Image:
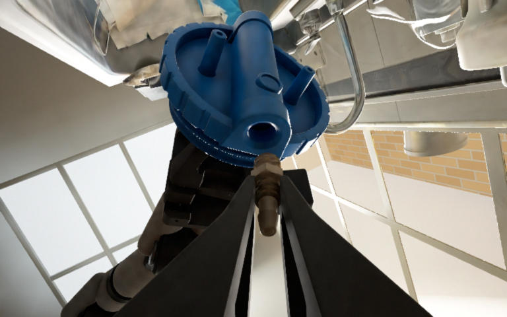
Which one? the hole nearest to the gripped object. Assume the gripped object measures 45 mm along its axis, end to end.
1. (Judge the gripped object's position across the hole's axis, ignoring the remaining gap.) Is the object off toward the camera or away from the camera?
away from the camera
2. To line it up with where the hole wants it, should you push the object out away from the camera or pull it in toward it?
Pull in
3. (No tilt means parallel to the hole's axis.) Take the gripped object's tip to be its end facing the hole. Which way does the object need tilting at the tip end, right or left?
Left
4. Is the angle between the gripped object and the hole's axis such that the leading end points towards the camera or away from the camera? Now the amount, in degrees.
18 degrees away
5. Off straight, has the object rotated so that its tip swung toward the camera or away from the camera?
Away from the camera
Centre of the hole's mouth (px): (262, 136)
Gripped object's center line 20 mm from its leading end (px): (267, 188)
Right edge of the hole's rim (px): (280, 134)
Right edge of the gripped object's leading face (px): (280, 162)
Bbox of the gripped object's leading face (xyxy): [253, 152, 280, 174]
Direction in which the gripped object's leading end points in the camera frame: [0.03, -0.54, 0.84]
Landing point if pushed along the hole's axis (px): (266, 153)
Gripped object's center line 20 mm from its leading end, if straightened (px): (270, 197)
